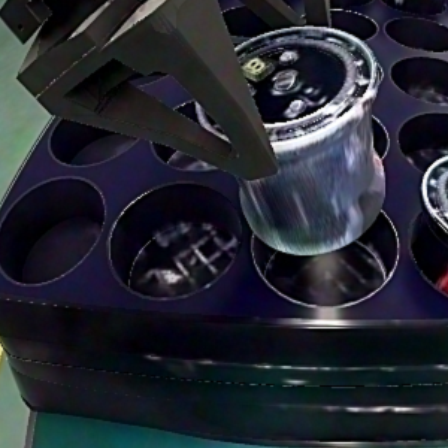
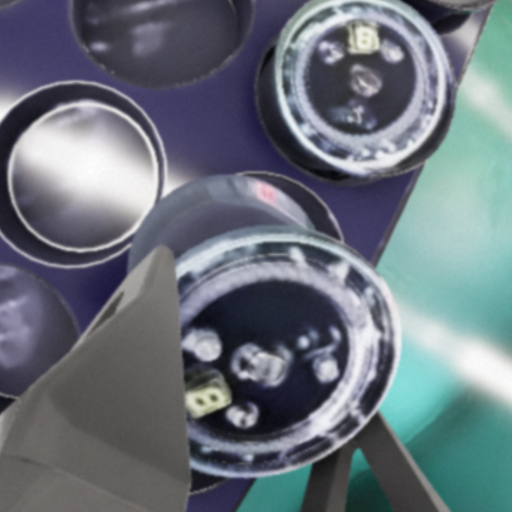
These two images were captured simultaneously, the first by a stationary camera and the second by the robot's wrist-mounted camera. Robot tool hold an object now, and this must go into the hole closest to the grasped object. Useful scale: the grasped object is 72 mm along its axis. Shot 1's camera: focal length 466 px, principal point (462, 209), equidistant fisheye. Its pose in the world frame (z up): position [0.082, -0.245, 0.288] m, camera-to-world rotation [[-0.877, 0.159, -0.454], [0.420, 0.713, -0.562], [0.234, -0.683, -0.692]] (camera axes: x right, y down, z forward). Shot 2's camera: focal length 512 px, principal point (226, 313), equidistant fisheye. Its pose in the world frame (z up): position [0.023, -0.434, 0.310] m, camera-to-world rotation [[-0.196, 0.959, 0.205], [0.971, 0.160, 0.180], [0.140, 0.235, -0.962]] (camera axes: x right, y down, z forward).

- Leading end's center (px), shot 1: (314, 193)
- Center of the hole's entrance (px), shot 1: (324, 242)
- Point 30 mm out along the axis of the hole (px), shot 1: (326, 199)
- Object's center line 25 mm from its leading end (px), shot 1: (304, 159)
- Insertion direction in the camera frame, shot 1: [-0.23, 0.68, 0.69]
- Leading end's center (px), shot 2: (223, 267)
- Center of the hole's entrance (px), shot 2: (258, 264)
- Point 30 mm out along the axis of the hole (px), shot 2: (275, 276)
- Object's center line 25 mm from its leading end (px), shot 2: (235, 295)
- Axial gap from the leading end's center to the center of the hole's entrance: 17.8 mm
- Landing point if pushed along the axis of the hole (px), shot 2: (217, 261)
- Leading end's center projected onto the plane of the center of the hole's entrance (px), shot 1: (314, 218)

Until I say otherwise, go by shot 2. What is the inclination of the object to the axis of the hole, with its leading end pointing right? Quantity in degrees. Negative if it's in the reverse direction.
-1.4

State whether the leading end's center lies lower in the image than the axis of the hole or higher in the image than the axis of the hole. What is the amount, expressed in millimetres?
Higher, 1.6 mm

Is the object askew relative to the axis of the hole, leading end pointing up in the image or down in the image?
Up

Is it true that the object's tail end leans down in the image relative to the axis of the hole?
Yes

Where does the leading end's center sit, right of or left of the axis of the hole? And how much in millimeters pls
Left, 16.5 mm

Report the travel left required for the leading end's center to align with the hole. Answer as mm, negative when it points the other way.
-16.5

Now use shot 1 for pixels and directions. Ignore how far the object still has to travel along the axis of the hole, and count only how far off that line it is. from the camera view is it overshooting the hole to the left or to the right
to the left
